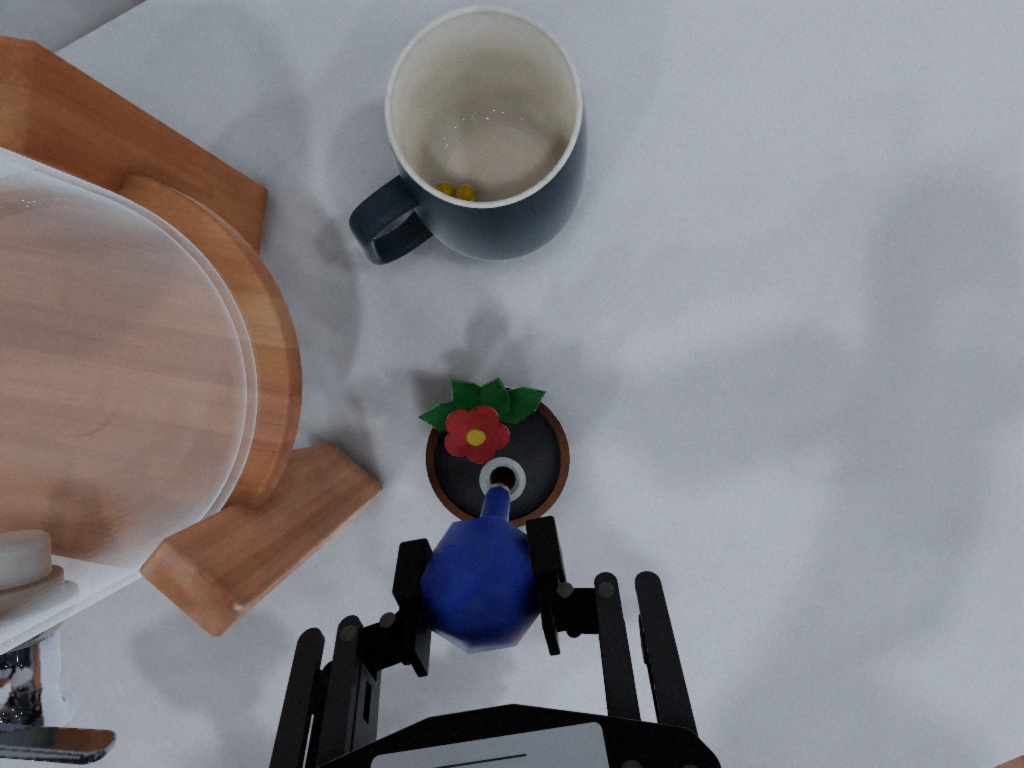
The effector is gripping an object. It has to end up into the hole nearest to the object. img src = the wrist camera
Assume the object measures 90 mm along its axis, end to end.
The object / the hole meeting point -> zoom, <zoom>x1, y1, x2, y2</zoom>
<zoom>440, 430, 540, 530</zoom>
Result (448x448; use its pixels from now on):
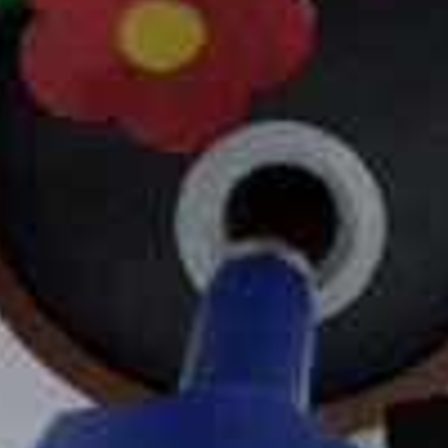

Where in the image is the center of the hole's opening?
[279, 225]

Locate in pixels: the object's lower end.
[263, 280]

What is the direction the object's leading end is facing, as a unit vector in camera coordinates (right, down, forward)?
[0.04, -0.14, 0.99]

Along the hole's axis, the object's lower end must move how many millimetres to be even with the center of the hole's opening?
Unclear when looking along the axis: about 10 to 36 mm. A look from the side would help.

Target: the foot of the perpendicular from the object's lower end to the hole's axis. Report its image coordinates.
[265, 281]

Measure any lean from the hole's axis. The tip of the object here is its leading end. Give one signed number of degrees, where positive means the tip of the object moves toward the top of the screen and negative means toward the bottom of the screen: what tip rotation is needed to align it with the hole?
-5.3

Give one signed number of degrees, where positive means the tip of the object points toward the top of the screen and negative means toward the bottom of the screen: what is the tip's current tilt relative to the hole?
5.3

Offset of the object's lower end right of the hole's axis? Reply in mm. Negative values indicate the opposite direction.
-0.2
